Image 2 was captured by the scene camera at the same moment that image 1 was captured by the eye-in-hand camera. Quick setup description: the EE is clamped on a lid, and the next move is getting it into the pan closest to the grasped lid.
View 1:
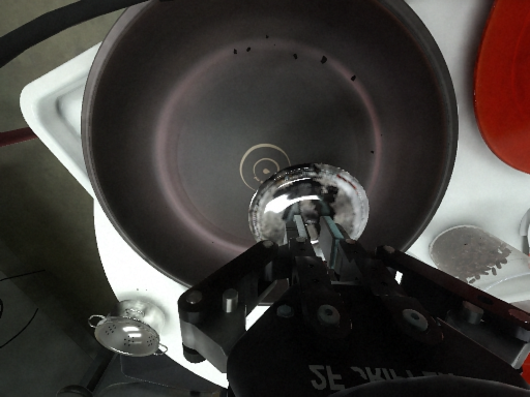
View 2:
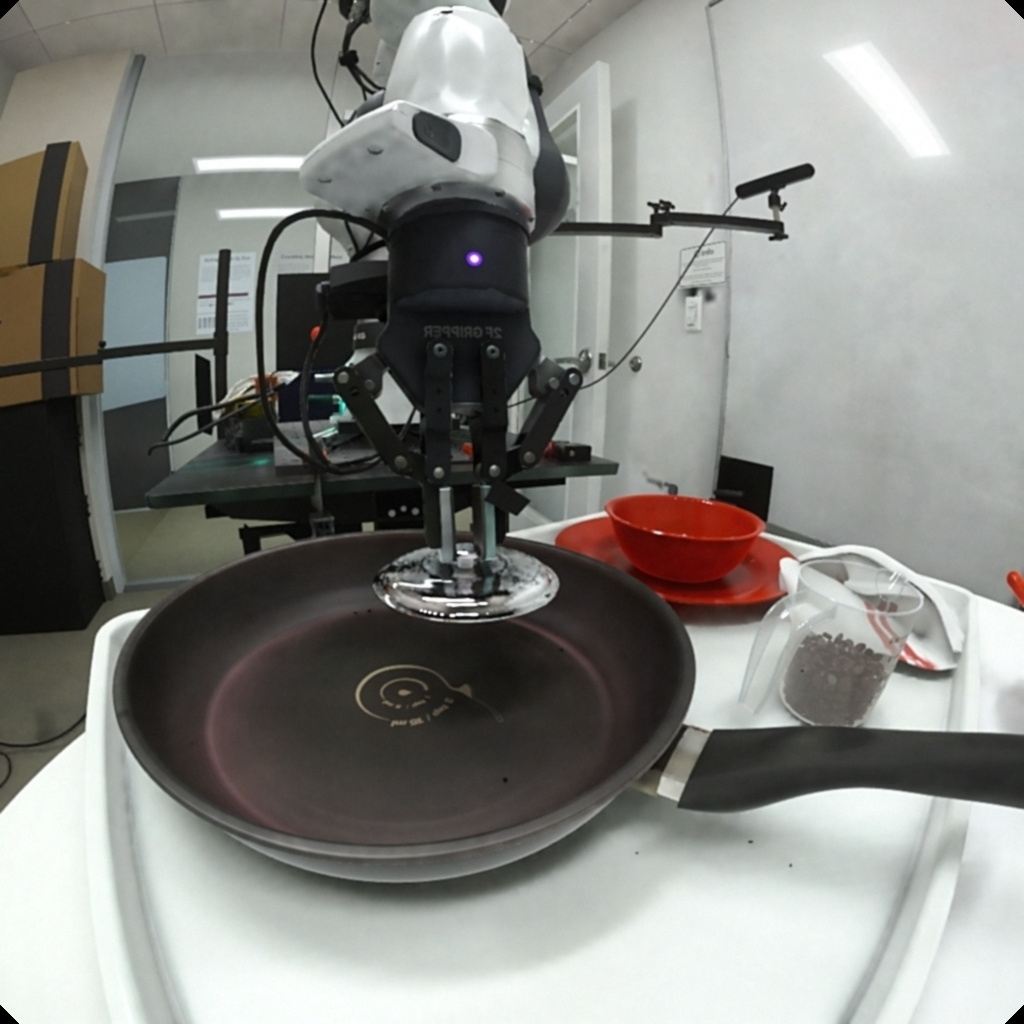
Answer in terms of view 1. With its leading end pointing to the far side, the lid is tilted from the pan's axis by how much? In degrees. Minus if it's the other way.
+1.0

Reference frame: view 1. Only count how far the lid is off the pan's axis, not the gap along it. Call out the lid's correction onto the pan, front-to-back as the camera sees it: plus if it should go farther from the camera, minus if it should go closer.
-13.7 mm

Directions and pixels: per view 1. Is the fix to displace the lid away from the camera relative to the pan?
No
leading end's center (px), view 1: (307, 218)
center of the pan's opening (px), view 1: (265, 196)
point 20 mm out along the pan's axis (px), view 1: (264, 208)
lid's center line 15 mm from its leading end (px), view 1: (310, 229)
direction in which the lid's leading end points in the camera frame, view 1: [0.03, -0.47, 0.88]
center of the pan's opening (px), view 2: (399, 614)
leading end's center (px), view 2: (465, 580)
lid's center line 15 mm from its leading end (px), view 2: (465, 553)
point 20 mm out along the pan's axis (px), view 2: (397, 580)
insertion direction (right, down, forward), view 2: [-0.03, 0.96, 0.26]
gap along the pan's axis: 20.5 mm
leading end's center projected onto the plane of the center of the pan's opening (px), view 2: (466, 615)
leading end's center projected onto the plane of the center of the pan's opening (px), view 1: (304, 205)
